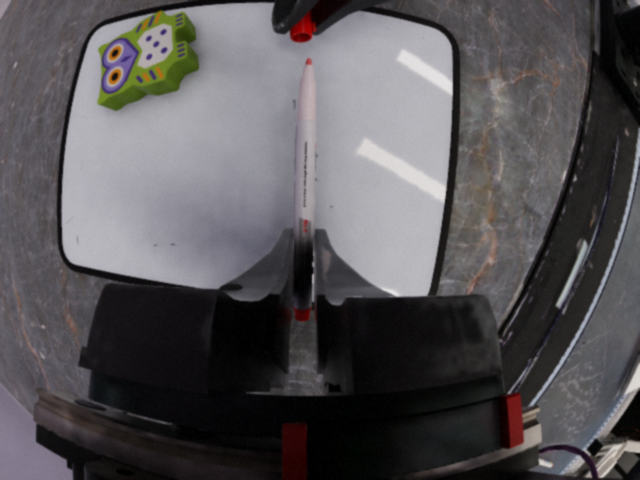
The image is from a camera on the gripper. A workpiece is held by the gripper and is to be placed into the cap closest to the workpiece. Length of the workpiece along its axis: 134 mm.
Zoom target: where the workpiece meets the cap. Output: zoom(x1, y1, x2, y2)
zoom(240, 20, 350, 130)
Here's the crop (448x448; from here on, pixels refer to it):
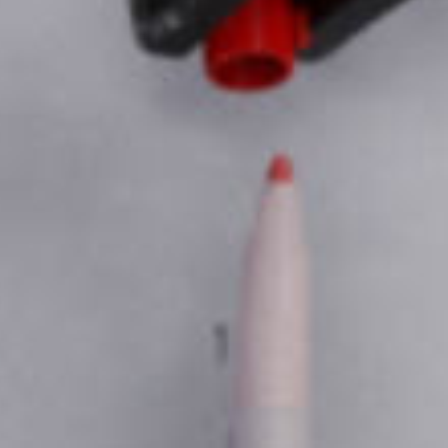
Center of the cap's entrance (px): (250, 71)
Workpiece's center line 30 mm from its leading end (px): (271, 392)
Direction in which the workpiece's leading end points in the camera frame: [0.03, -0.97, -0.25]
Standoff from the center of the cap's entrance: 10 mm
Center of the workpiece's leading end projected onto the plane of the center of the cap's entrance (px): (275, 85)
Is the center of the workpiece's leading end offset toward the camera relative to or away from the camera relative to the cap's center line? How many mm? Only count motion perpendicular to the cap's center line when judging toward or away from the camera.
Away, 4 mm
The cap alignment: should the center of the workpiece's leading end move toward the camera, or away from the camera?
Toward
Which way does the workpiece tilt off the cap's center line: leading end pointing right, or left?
Right
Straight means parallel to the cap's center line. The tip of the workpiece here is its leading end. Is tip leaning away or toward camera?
toward
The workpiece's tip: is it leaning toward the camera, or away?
toward
